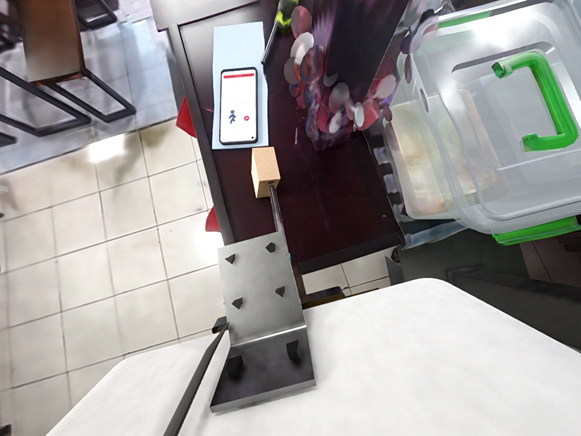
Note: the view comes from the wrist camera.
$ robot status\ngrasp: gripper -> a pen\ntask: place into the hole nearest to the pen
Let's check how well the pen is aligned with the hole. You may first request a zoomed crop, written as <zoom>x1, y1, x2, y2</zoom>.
<zoom>230, 150, 330, 250</zoom>
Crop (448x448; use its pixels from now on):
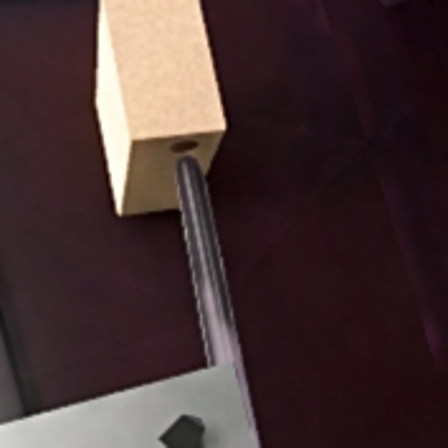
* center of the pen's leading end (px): (187, 163)
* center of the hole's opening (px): (184, 146)
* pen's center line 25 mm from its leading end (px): (198, 222)
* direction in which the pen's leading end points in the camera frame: [-0.20, -0.82, 0.54]
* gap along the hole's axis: 0.0059 m
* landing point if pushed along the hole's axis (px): (183, 145)
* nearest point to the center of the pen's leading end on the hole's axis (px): (187, 163)
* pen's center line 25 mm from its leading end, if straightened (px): (202, 238)
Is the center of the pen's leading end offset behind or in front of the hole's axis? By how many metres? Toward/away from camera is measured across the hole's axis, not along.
Unclear from this view: probably between 0.0060 m in front and 0.0040 m behind. A closer look or another angle would help.
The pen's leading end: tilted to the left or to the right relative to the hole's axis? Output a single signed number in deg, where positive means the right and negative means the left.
+0.7
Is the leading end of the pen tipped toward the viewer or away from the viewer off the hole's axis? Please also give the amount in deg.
away, 25.0°
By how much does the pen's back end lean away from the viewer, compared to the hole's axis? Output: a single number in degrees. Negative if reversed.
-25.0
